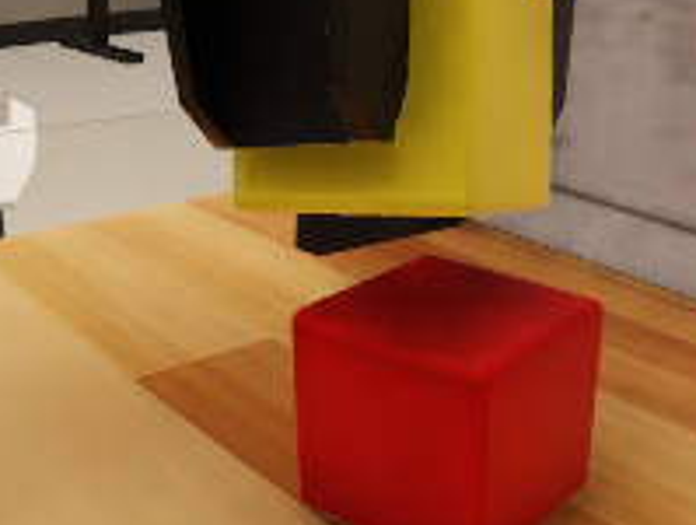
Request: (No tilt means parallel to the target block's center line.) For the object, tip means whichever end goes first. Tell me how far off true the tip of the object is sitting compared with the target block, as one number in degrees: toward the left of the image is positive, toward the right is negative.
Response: -1.7°
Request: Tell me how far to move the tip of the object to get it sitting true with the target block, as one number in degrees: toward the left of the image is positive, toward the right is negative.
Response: 1.7°
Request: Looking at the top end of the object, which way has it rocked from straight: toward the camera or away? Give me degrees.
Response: Away from the camera, 14.8°
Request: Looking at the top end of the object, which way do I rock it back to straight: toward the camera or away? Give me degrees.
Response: Toward the camera, 14.8°
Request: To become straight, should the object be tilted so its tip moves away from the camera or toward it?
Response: It should be tilted so its tip moves away from the camera.
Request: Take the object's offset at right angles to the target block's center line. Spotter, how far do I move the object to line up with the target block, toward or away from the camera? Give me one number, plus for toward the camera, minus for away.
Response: -2.0 mm
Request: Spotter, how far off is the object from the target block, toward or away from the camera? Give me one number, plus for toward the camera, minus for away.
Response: +2.0 mm
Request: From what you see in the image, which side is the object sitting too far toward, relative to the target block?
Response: The left
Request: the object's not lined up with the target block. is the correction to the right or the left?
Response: to the right
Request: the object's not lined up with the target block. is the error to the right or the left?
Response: to the left
